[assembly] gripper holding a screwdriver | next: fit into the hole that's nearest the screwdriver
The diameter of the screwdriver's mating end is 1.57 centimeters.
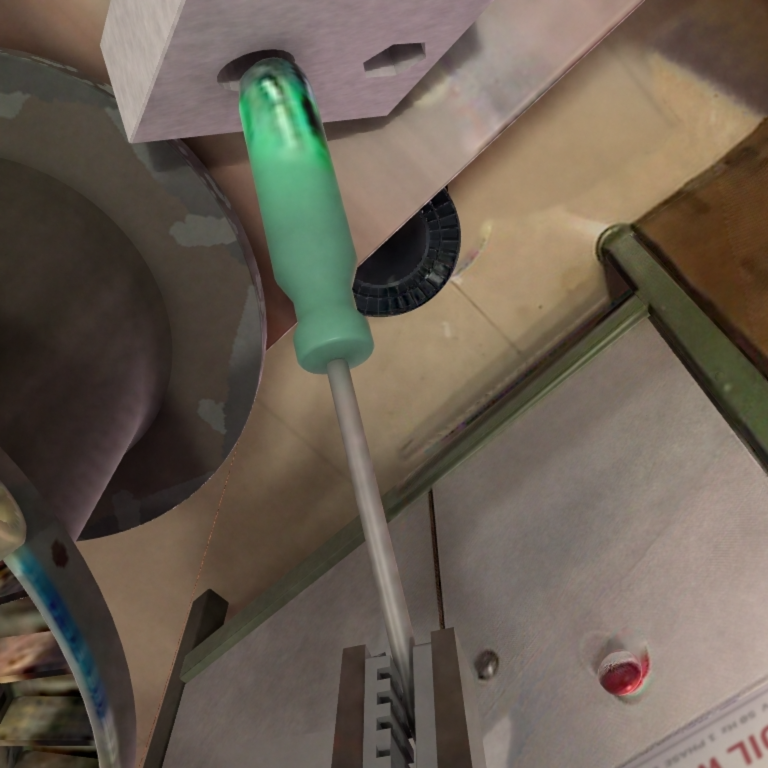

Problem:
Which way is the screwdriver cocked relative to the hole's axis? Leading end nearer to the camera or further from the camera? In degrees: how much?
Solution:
19° further
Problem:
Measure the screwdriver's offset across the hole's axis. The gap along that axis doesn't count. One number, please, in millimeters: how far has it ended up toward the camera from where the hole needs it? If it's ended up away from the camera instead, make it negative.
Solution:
+3 mm
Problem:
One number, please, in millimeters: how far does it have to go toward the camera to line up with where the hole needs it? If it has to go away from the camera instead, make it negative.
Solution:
-3 mm
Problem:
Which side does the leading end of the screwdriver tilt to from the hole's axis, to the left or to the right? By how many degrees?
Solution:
3° right
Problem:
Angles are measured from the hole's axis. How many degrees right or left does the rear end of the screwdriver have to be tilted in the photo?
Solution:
3° right.
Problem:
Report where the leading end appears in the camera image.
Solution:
(271, 76)
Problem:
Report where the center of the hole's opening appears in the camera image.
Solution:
(256, 70)
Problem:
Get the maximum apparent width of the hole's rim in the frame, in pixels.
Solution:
81
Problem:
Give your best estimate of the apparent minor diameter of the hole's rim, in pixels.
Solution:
36
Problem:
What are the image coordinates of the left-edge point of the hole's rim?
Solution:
(217, 82)
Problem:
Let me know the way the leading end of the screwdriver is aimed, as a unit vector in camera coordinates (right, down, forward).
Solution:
[-0.23, -0.90, 0.38]
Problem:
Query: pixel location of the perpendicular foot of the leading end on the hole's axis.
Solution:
(260, 85)
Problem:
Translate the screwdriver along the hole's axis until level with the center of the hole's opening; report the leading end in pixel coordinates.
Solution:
(266, 61)
